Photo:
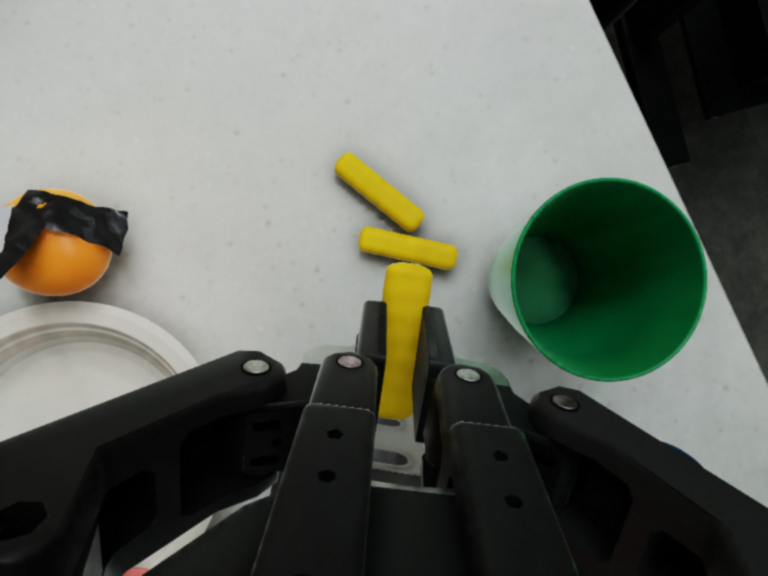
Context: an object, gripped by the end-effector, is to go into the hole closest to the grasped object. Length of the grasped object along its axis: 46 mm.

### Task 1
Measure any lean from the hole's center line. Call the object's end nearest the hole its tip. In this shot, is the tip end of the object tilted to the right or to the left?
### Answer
It's tilted to the right.
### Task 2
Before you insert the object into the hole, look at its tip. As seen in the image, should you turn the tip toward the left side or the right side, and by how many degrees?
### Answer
The left side, 2 degrees
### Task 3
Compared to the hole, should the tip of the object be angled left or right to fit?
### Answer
Left.
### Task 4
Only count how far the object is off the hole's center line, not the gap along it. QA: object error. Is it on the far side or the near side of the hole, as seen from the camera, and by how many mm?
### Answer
Near side, 3.8 mm
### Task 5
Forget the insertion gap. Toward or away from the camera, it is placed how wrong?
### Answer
Too much toward the camera
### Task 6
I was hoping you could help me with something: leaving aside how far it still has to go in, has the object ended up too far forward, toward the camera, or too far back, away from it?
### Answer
forward
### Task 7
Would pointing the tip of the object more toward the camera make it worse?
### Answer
No
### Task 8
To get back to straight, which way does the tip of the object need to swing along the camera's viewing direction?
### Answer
Toward the camera
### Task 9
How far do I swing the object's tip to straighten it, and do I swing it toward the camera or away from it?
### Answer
4°, toward the camera
